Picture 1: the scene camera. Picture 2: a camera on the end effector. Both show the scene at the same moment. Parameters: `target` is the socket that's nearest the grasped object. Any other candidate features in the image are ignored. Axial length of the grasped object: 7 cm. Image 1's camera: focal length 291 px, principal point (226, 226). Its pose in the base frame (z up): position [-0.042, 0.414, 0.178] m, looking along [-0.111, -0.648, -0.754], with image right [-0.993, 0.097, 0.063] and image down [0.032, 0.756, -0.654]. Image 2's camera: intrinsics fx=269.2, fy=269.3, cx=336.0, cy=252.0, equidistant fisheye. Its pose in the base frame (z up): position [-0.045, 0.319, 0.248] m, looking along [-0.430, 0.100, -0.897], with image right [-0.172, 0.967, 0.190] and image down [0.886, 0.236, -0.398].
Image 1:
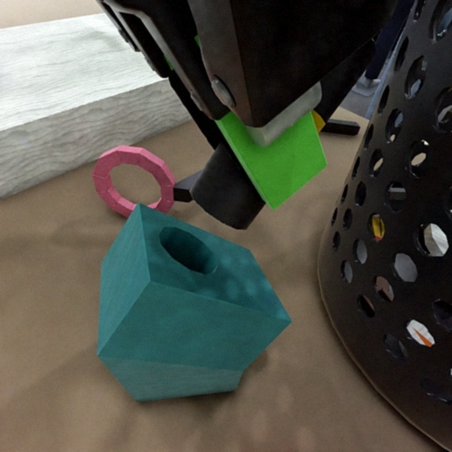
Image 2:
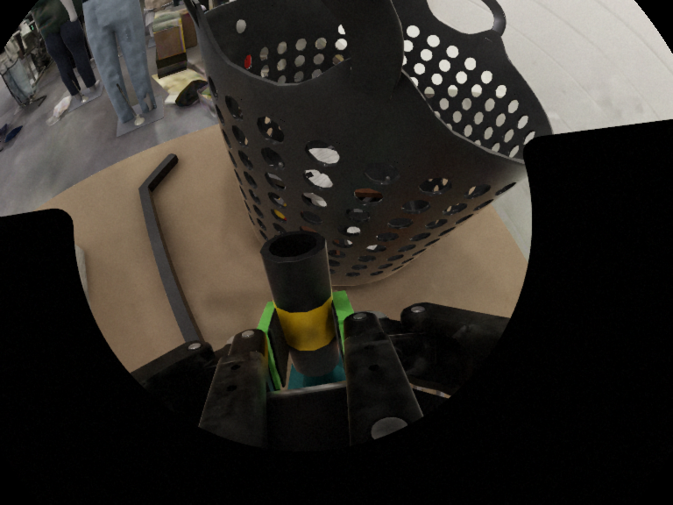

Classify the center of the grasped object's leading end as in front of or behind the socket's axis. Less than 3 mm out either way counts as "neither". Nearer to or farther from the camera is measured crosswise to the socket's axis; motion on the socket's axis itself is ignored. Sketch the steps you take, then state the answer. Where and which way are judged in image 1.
Image 1: leading end at (218, 208), socket at (189, 249)
Image 2: leading end at (315, 357), socket at (325, 380)
Let g be the gap along the axis, d the offset away from image 1's camera, and s the offset to the right in image 1
s ≈ 0.1 mm
In image 1 it looks 19.2 mm out along the axis: 0.9 g + 0.44 d = 19.2
In image 2 it looks -3.2 mm across the axis (right is positive): -0.75 d + 0.66 s = -3.2
Solving: g = 19.2 mm, d = 4.4 mm
Answer: Behind
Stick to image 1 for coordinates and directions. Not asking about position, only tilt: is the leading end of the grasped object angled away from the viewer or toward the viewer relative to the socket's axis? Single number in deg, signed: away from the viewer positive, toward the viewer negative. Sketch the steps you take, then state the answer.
If it were straight, the grasped object would be seen about 73° from end-on
It's seen about 74° from end-on
Its tail end leans 74 - 73 = 1° away from the viewer, so its leading end points toward the viewer
Answer: -1
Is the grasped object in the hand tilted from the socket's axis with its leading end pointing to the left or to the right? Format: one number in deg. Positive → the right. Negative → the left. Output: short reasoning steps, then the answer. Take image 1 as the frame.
Leading end at (218, 208)
10 mm back along its center line: (233, 187)
If it were straight, that would be at (233, 188)
The difference has a component of 0.6 px to the left
At about 2.65 px/mm, that's 0.6 / 2.65 = 0.2 mm
Its tail end leans asin(0.2 / 10) = 1° that way, so its leading end points to the right
Answer: +1
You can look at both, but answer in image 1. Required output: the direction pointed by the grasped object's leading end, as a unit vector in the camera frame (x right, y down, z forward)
[-0.56, 0.77, 0.30]
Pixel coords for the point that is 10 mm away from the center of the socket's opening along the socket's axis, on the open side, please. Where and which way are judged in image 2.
(323, 370)
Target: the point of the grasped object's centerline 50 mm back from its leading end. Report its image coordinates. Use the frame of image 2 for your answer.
(300, 285)
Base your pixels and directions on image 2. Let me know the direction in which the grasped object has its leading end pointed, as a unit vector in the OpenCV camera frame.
[0.08, 0.87, 0.49]
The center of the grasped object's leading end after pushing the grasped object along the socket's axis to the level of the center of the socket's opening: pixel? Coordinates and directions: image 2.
(319, 377)
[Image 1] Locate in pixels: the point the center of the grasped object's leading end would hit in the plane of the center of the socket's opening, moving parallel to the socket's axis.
(192, 245)
